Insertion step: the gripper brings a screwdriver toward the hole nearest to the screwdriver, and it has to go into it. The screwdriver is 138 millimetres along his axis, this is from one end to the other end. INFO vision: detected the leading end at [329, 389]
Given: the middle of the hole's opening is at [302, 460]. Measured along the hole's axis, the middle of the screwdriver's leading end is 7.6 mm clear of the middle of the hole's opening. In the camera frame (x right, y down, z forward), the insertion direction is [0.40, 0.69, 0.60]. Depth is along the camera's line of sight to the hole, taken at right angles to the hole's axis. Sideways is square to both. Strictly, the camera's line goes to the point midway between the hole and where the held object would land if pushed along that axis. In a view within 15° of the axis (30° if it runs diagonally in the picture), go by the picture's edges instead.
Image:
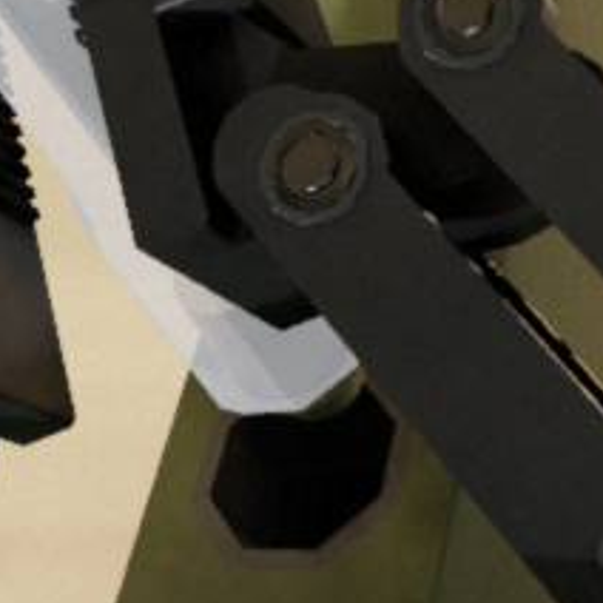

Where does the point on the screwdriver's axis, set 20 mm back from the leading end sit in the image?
[190, 197]
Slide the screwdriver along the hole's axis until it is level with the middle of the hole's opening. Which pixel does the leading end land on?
[372, 446]
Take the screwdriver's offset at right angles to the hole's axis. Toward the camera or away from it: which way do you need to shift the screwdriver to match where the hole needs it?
Away
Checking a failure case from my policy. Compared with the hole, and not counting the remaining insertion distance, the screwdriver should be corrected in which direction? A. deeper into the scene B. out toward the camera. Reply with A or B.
A
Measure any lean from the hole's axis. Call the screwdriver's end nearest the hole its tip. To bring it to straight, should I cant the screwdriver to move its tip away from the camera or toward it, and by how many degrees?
Tip away from the camera, 6°
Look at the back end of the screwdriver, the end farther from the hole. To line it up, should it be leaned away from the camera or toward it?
Toward it
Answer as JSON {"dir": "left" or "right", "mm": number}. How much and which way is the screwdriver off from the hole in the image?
{"dir": "right", "mm": 4.5}
